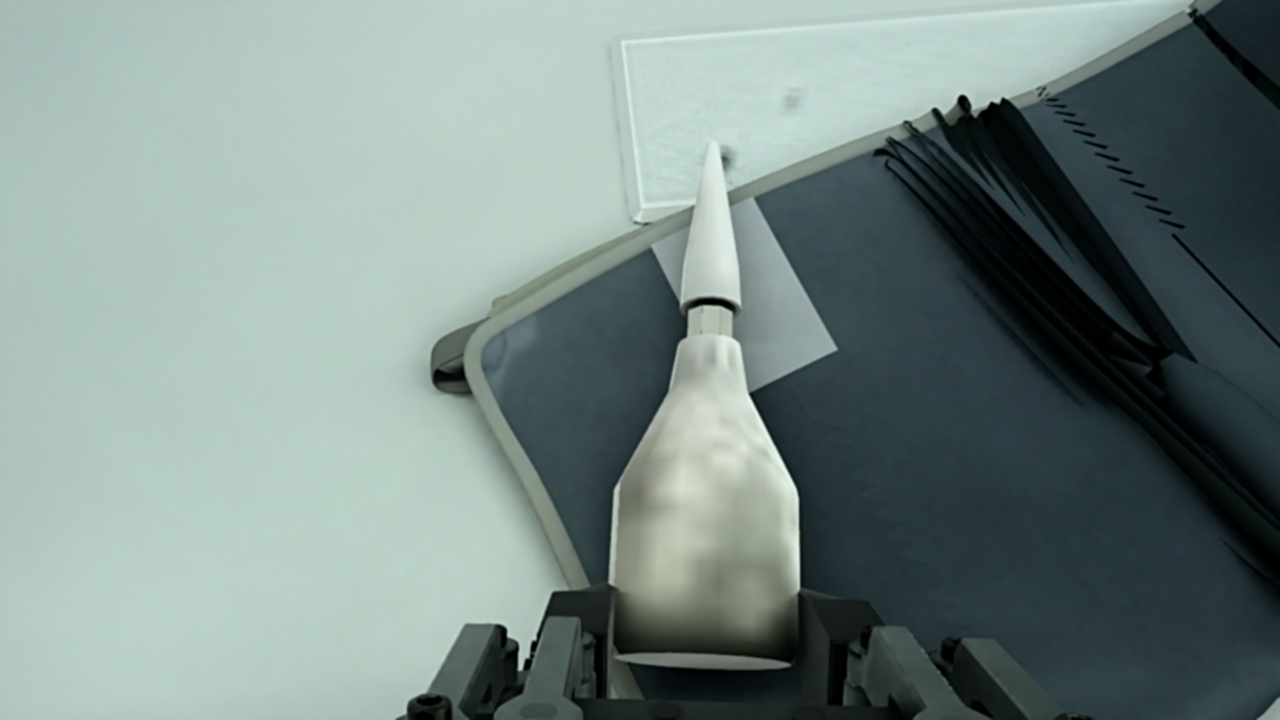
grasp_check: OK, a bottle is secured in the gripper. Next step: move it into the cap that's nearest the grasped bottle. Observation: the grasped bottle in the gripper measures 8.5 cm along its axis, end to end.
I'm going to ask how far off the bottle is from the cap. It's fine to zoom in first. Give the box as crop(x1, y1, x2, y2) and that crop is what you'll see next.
crop(580, 260, 820, 500)
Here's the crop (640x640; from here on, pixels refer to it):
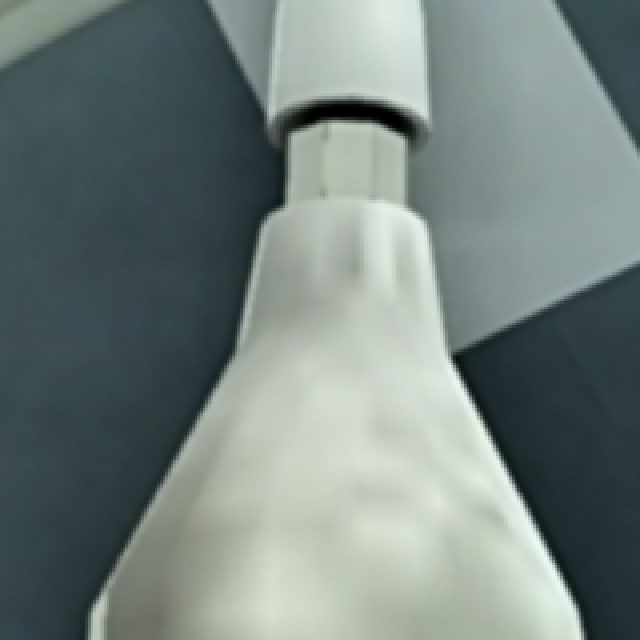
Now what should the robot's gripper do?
It's lined up and straight, so guide it straight in.
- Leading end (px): [346, 146]
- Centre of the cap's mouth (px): [348, 133]
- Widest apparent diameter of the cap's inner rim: 139 px
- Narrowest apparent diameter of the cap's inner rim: 61 px
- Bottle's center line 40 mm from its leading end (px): [337, 549]
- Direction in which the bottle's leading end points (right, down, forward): [0.05, -0.93, 0.38]
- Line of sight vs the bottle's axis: 65°
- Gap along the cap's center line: 1.4 mm
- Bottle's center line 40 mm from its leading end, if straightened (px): [341, 547]
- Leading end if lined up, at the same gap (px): [347, 146]
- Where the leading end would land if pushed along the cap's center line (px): [346, 132]
